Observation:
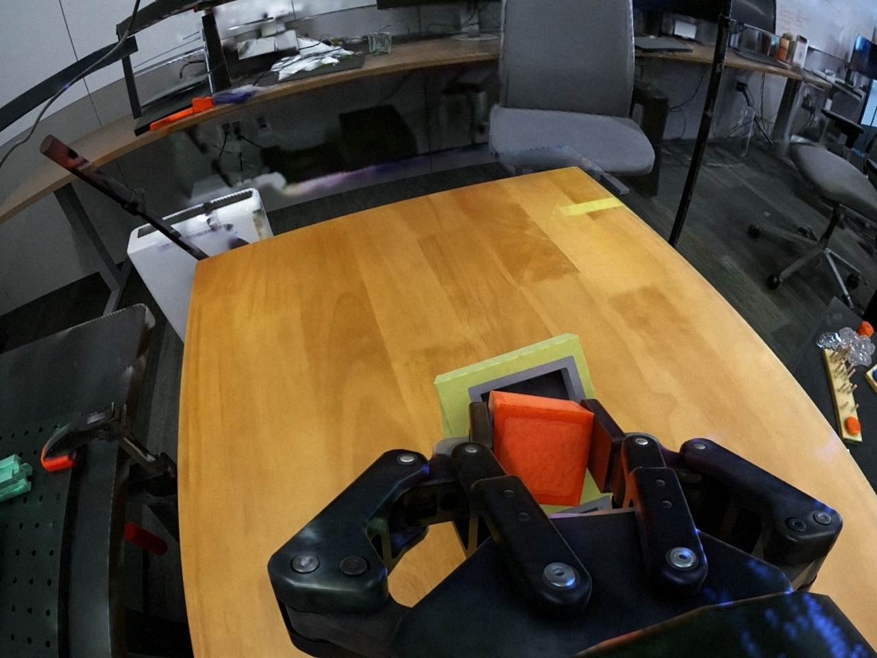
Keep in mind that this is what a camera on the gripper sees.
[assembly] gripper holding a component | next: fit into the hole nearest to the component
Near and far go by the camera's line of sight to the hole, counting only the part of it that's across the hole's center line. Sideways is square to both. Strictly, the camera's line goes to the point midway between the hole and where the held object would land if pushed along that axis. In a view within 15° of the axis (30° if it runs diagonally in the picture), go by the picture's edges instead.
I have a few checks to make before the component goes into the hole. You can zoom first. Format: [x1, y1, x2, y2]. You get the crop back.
[390, 280, 650, 540]
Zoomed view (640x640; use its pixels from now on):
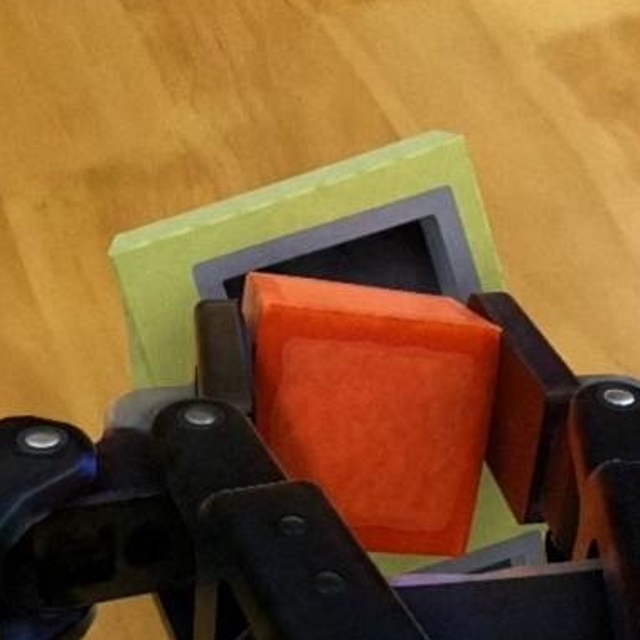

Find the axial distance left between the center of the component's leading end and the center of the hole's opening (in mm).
11.1 mm

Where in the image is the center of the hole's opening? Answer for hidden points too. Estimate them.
(361, 352)

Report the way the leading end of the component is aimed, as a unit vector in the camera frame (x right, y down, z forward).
[0.03, 0.00, 1.00]

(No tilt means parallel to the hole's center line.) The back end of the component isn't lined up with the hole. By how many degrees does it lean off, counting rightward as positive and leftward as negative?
+3°

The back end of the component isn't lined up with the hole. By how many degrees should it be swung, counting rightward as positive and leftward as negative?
-3°

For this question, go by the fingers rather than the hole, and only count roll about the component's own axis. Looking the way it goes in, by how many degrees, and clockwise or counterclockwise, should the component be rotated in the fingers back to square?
It should be rotated 7° counterclockwise back to square.

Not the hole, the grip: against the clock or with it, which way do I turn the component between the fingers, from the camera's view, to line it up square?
against

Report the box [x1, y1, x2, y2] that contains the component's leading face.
[215, 270, 453, 499]

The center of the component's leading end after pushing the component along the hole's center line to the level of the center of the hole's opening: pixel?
(327, 372)

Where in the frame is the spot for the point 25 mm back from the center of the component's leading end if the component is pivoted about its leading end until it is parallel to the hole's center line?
(359, 436)

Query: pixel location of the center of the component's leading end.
(335, 389)

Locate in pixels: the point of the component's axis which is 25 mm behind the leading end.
(364, 430)

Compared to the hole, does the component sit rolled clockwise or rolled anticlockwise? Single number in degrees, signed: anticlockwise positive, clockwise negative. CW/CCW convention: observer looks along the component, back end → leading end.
-25

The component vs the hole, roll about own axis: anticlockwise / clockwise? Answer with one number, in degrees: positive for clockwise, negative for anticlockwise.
25
